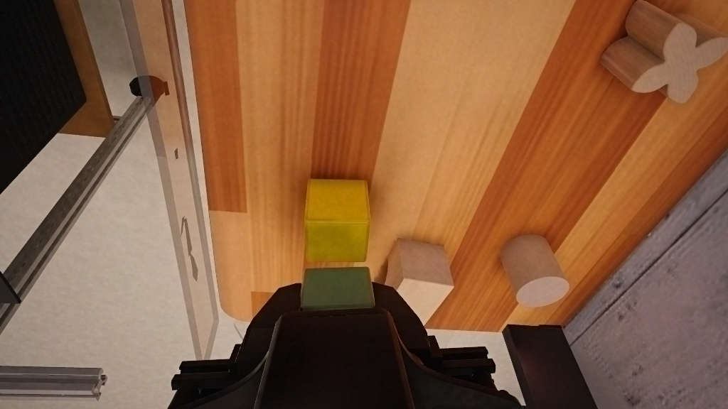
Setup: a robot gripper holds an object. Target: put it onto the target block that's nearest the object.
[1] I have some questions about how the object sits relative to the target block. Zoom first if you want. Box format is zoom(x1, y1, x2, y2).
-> zoom(240, 200, 400, 360)
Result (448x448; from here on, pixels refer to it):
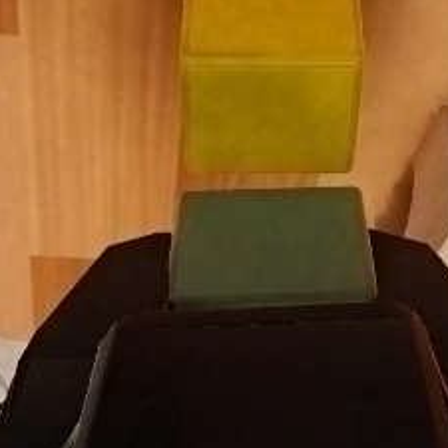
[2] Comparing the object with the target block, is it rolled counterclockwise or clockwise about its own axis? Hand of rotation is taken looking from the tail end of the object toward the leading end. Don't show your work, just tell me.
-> counterclockwise
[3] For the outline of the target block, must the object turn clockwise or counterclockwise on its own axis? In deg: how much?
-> clockwise, 2 degrees
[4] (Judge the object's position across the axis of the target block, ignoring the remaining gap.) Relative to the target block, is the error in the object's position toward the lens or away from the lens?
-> Away from the lens
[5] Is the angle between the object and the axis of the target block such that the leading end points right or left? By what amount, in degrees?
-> 0 degrees
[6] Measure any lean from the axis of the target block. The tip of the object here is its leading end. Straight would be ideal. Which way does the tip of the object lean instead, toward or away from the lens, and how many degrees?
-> Away from the lens, 20°
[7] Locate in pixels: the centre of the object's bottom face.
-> x=272, y=261
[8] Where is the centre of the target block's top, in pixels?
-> x=270, y=121
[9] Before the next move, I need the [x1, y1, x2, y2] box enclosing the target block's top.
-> [177, 58, 366, 177]
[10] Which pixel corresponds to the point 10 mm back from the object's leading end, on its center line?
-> x=272, y=301
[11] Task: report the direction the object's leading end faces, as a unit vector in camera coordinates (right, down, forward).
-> [-0.07, -0.38, 0.92]
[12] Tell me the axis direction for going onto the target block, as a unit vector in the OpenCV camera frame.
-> [-0.05, -0.68, 0.73]
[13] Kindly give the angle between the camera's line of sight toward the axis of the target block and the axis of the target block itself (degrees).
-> 48 degrees
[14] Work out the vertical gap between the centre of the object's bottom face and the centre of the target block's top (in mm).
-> 18.1 mm
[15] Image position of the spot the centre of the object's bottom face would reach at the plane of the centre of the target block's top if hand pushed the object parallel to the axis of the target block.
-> x=272, y=171
